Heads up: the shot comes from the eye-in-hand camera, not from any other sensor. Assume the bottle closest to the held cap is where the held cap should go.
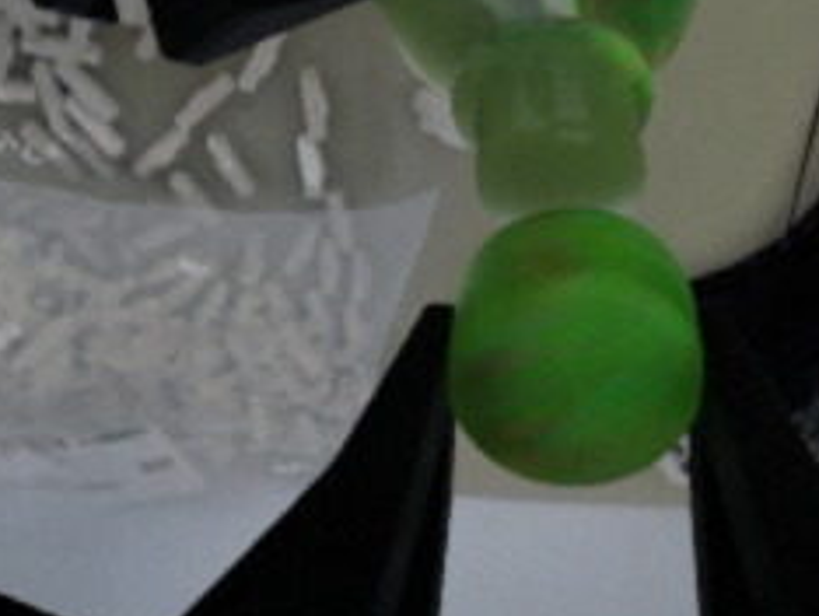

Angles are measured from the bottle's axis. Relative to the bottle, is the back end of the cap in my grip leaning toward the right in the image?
No
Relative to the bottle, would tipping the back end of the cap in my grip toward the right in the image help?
Yes
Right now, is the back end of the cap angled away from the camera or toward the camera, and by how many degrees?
Toward the camera, 23.7 degrees
